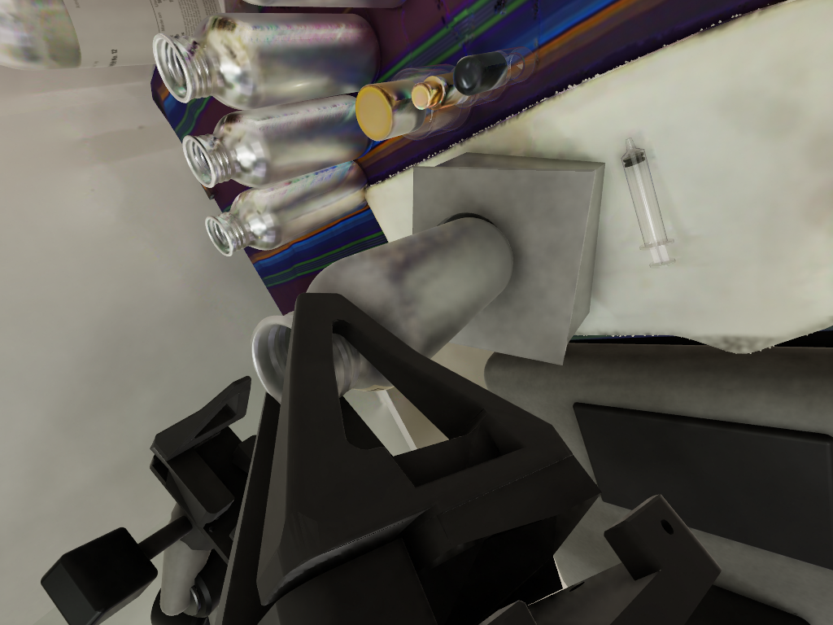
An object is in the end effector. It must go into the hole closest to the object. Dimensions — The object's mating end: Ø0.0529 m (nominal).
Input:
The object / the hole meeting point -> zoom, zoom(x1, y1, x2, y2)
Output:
zoom(310, 140, 620, 450)
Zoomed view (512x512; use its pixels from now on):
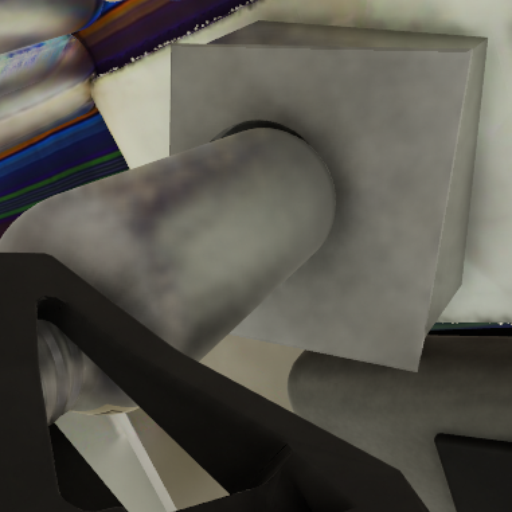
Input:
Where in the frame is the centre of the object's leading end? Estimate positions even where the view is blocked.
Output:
(267, 199)
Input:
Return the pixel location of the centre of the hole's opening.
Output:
(257, 191)
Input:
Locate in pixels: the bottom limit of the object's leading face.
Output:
(265, 264)
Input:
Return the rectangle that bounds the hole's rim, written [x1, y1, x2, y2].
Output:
[193, 120, 326, 257]
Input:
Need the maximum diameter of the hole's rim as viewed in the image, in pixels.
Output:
139 px
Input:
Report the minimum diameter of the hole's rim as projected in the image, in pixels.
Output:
131 px
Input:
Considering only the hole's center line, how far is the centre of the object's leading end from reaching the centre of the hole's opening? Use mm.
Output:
9.0 mm
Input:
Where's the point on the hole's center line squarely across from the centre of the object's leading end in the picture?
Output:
(250, 195)
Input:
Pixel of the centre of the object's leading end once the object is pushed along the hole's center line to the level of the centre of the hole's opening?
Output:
(274, 194)
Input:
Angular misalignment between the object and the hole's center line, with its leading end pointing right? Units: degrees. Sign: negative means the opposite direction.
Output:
4
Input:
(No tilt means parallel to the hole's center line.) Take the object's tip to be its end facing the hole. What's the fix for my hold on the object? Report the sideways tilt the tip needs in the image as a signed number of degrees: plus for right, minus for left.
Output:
-4°
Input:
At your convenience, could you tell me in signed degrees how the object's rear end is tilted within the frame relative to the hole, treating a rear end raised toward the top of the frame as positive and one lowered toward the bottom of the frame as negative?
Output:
-2°
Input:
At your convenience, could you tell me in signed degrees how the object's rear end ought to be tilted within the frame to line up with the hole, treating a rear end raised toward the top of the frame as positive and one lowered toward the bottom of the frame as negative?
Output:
+2°
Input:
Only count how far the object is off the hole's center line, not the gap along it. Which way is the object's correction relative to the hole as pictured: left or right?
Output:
Left
